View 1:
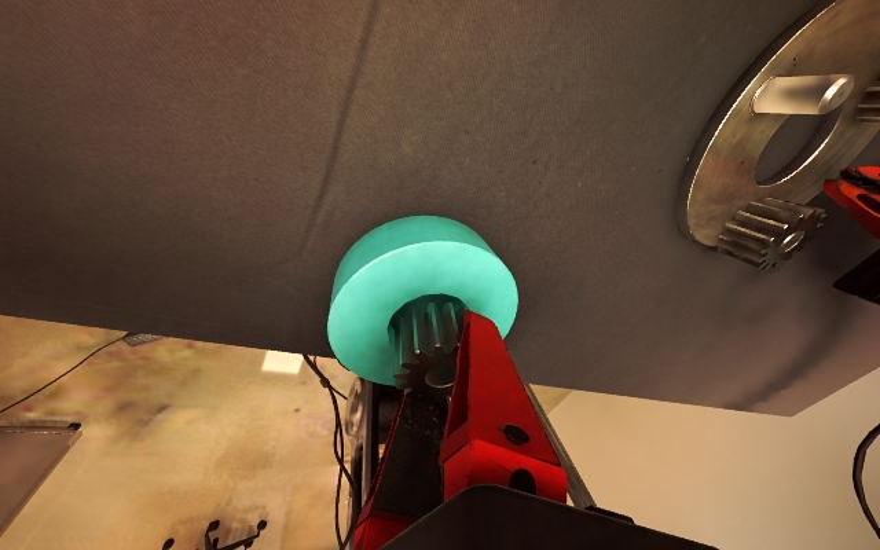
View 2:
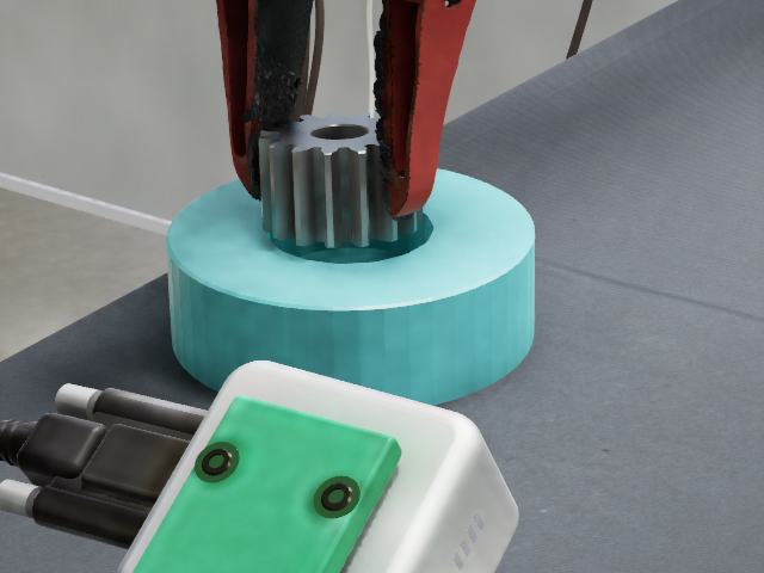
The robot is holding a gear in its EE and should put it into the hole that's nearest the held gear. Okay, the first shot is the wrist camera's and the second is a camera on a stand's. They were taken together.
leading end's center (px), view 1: (436, 332)
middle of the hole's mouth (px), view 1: (430, 327)
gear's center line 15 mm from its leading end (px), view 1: (440, 356)
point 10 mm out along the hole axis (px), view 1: (434, 342)
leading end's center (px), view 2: (342, 224)
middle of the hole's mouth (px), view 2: (350, 229)
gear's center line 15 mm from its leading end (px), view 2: (340, 169)
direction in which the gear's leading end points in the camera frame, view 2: [0.03, 0.95, 0.31]
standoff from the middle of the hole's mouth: 2 mm
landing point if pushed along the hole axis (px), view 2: (342, 233)
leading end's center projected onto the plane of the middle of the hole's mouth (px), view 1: (435, 329)
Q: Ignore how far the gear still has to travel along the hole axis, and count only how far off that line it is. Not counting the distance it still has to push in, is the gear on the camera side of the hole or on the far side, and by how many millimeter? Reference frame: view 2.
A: On the camera side, 2 mm.
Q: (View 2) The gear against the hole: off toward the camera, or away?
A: toward the camera
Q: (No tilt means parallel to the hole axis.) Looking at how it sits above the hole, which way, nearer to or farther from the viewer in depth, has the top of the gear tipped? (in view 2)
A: Away from the viewer
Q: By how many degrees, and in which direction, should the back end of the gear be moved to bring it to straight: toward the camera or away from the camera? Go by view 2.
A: 7°, toward the camera
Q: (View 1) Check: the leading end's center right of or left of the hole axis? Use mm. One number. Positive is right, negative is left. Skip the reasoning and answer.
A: +2
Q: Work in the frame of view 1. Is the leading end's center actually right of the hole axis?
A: yes
